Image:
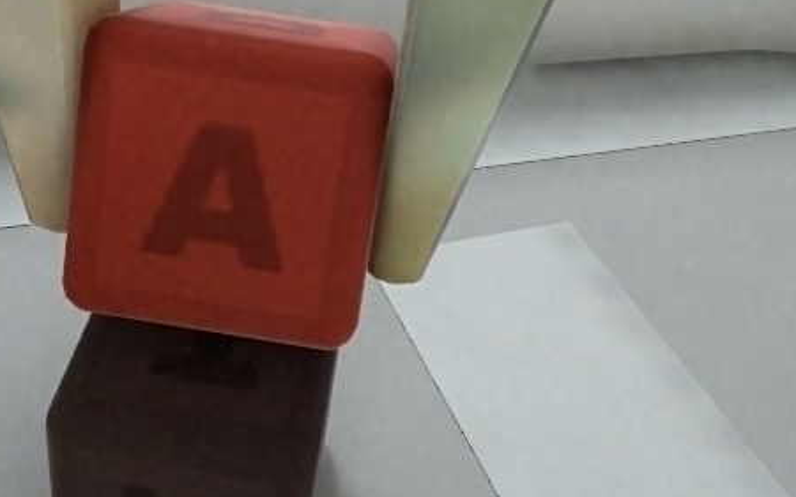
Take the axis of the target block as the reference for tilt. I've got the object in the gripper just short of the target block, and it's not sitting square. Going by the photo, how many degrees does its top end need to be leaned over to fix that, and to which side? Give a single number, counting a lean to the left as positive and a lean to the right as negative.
4°
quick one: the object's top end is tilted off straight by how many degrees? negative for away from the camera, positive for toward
-24°
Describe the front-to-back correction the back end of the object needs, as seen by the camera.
Leaning toward the camera
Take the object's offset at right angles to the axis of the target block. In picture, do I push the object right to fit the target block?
No
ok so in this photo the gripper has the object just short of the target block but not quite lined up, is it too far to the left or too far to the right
too far to the right
